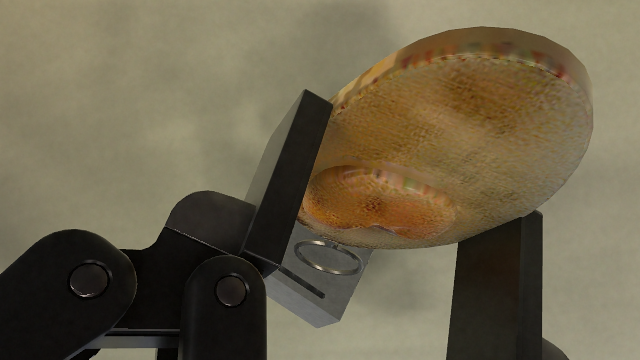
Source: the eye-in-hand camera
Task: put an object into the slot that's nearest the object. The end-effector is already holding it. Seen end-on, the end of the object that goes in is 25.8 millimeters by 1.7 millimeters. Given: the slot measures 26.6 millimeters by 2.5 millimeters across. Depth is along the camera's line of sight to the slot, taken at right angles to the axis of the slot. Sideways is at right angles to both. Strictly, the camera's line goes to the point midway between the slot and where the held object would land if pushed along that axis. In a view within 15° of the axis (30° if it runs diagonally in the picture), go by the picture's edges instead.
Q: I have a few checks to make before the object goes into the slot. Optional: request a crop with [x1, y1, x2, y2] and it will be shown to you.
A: [210, 110, 440, 340]
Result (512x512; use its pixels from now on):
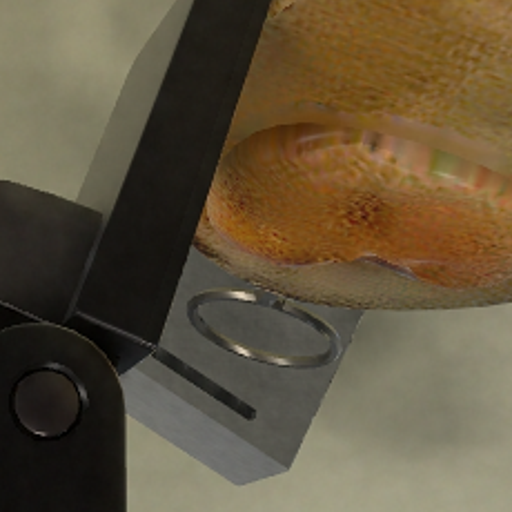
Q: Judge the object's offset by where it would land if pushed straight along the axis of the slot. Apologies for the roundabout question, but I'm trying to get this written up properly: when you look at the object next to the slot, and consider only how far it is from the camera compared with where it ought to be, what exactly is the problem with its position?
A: It's too far from the camera
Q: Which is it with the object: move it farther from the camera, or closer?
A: Move it closer to the camera, 3.5 mm.
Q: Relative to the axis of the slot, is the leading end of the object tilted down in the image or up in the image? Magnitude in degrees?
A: down, 1 deg
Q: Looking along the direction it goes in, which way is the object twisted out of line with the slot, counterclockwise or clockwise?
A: It's twisted 11° counterclockwise out of line.
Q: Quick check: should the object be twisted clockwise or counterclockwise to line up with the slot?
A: clockwise
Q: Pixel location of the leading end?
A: (234, 349)
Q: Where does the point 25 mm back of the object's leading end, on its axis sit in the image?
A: (293, 309)
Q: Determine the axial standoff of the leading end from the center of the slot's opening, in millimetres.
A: 13.1 mm
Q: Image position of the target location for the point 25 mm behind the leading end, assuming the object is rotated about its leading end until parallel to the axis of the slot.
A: (293, 313)
